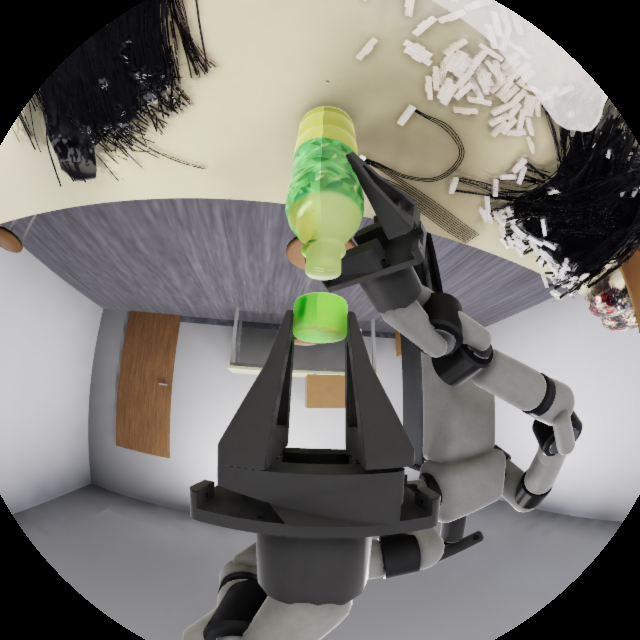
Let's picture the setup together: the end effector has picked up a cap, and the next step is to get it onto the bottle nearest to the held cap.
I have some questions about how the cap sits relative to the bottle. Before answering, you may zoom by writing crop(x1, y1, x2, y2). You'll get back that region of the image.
crop(240, 190, 430, 380)
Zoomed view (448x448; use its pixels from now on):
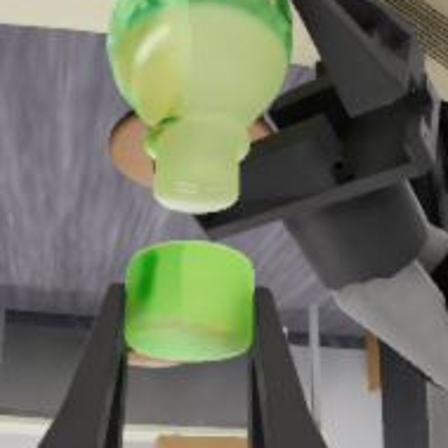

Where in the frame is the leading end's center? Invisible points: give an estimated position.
(190, 269)

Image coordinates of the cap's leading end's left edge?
(128, 268)

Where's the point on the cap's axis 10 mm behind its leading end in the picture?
(189, 308)

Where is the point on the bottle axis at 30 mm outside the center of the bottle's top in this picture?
(194, 294)

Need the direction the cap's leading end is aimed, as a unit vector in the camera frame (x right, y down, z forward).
[0.03, -0.93, 0.37]

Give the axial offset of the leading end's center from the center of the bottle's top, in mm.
29 mm

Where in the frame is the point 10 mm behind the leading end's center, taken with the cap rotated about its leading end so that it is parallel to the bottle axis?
(190, 309)

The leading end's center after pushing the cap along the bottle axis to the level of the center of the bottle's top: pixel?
(192, 164)

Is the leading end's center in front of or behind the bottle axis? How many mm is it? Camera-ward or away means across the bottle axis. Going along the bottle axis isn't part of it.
in front, 16 mm

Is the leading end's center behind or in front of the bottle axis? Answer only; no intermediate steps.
in front
